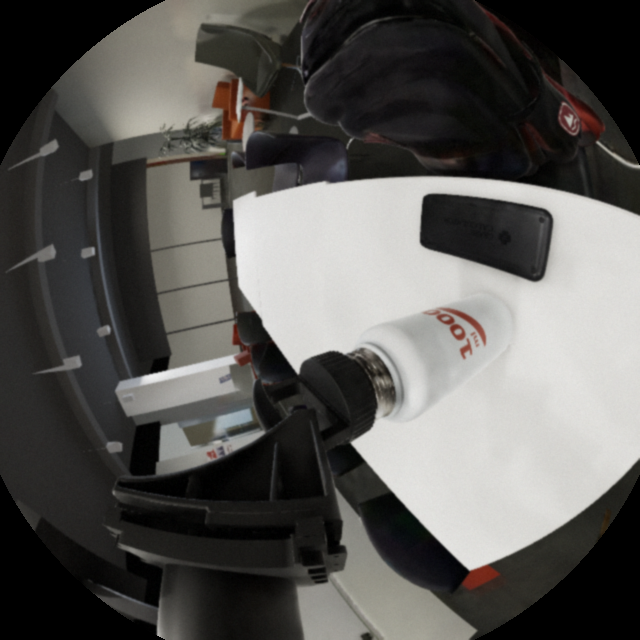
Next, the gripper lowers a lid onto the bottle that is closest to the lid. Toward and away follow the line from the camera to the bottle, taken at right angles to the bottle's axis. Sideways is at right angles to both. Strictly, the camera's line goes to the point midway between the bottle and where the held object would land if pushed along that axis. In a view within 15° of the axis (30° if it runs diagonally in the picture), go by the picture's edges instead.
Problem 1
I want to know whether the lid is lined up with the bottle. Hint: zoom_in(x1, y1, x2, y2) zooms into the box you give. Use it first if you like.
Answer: zoom_in(240, 260, 450, 470)
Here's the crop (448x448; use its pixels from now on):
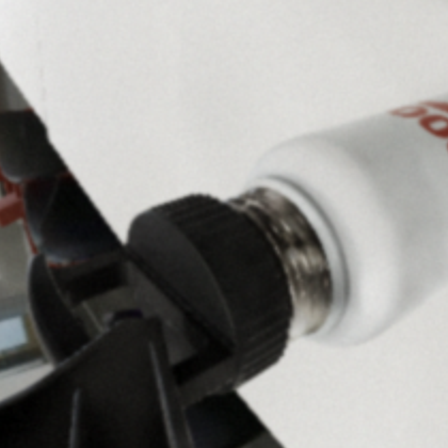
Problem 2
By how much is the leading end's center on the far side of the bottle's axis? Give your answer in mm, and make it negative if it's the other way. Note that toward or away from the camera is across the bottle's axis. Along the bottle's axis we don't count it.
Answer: -5
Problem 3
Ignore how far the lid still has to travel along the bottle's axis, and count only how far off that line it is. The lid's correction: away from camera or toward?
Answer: Away from the camera.
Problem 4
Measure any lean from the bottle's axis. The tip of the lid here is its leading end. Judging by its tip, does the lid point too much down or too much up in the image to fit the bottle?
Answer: up
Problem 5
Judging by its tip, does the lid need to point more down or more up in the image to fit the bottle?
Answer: down
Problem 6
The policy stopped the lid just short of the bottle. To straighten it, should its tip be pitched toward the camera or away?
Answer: Its tip should be pitched toward the camera.
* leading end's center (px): (224, 283)
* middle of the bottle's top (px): (244, 276)
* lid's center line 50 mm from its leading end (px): (98, 340)
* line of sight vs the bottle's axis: 62°
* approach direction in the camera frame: [0.88, -0.21, 0.43]
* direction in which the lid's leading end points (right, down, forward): [0.84, -0.24, 0.49]
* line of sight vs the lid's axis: 62°
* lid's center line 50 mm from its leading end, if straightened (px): (93, 333)
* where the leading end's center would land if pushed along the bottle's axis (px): (249, 273)
